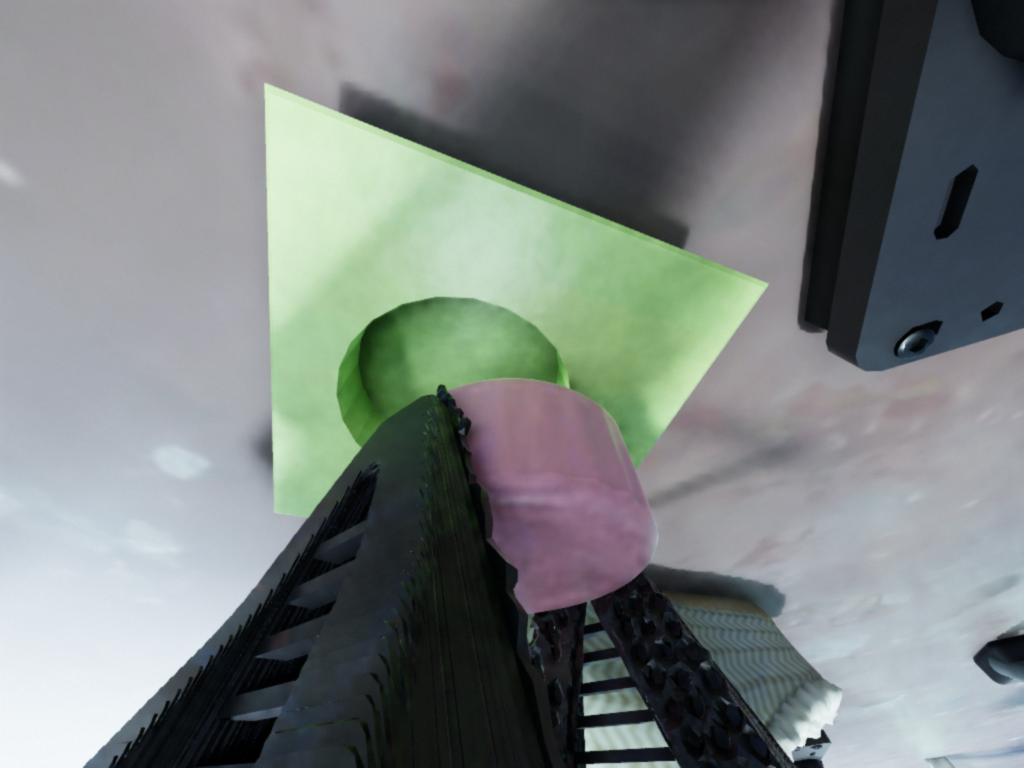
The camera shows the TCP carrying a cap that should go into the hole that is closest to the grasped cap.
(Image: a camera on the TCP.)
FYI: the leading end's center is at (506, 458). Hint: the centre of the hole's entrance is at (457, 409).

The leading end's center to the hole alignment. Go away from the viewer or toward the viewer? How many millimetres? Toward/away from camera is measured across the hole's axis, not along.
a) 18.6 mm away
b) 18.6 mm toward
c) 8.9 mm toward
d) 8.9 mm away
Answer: c

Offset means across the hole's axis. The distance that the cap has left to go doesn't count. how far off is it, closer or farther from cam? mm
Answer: farther, 8.9 mm

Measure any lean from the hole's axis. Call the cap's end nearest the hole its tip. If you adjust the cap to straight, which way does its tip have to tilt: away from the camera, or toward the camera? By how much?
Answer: Away from the camera, 10 degrees

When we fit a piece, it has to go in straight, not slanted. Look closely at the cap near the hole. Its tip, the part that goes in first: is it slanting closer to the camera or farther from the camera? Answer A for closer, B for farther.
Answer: A

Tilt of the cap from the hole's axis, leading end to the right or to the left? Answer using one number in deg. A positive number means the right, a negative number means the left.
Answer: 0

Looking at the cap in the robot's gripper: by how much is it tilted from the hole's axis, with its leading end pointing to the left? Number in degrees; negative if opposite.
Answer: 0

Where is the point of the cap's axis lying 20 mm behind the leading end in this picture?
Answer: (511, 543)

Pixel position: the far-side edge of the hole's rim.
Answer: (460, 488)

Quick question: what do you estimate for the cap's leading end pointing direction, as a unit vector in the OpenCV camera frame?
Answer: [-0.05, -0.66, 0.75]

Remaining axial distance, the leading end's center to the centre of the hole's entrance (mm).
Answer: 7.7 mm

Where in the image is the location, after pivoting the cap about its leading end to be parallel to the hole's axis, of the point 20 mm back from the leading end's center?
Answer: (512, 533)

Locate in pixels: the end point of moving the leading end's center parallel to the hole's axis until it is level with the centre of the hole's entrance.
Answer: (505, 437)

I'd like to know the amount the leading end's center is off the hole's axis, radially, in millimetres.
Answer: 14.8 mm
